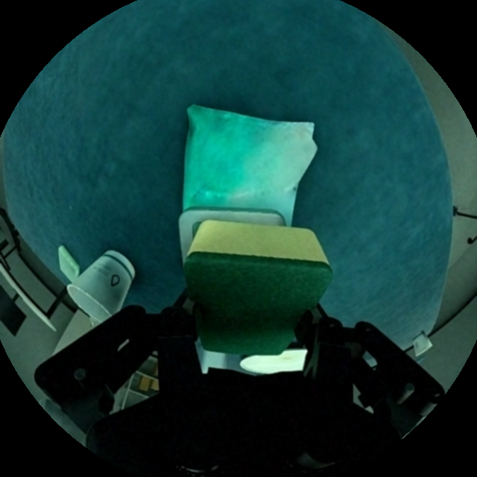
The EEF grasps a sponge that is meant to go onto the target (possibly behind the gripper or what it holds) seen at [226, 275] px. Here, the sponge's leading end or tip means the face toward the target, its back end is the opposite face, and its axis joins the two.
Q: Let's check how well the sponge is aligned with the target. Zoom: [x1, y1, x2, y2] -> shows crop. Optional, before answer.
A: [140, 120, 420, 400]
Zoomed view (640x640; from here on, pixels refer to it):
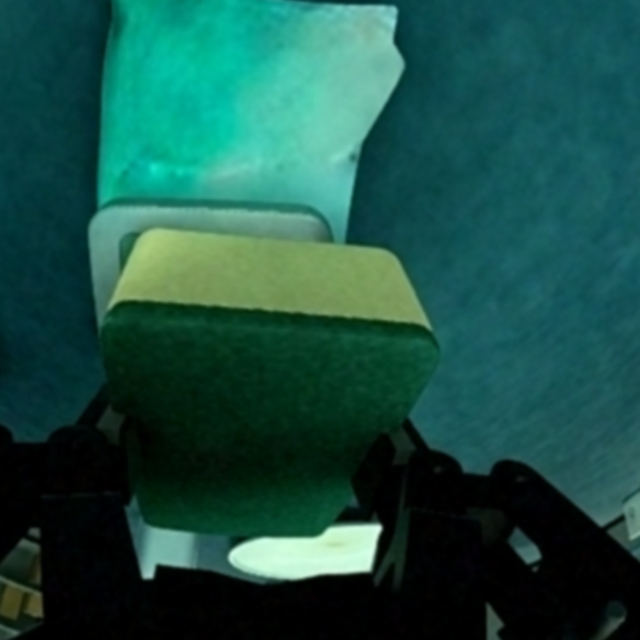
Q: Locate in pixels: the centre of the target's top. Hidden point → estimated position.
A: (196,354)
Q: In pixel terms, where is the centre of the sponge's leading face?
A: (251,385)
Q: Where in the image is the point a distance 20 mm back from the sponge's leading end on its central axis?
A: (249,439)
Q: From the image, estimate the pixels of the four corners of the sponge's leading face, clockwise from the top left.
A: (132,224), (406,248), (316,469), (157,457)
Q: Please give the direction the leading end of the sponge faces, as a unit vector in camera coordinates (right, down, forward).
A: [0.07, -0.56, 0.83]
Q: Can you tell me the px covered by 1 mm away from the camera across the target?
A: 2.1
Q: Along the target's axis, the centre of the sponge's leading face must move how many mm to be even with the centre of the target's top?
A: 9.5 mm
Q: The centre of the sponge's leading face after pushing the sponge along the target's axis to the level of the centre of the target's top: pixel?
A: (252,363)
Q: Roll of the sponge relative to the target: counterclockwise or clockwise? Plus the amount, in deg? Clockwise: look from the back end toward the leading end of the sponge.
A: 0.1 deg counterclockwise
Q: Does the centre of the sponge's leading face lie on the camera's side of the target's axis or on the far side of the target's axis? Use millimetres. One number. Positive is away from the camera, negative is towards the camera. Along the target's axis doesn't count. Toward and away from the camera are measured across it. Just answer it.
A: 1.5
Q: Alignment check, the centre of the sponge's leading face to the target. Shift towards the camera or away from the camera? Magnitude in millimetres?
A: 1.5 mm towards
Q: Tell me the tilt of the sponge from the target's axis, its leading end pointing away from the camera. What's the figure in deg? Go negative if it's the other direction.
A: 0.2
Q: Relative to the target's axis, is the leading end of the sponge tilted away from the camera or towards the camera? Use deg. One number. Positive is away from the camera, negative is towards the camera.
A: 0.2
